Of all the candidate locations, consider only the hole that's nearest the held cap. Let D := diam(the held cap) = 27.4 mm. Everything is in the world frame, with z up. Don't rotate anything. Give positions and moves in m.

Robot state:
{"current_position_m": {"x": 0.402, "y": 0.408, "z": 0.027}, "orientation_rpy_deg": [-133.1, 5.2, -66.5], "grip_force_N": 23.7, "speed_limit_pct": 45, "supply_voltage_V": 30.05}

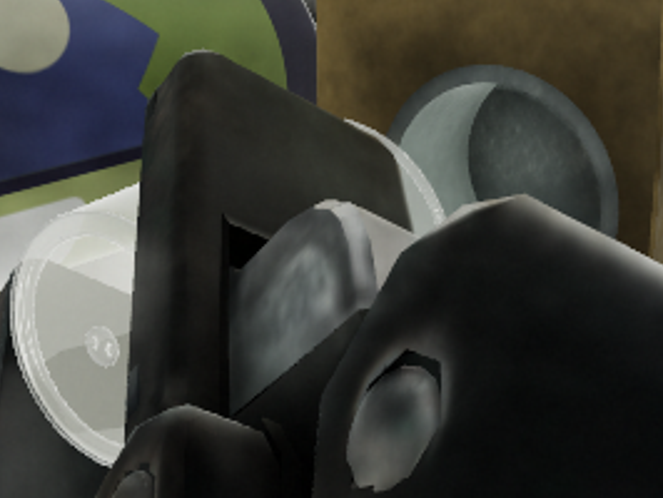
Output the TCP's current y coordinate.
0.408

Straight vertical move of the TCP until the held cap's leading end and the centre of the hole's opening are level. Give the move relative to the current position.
{"x": 0.000, "y": 0.000, "z": -0.030}
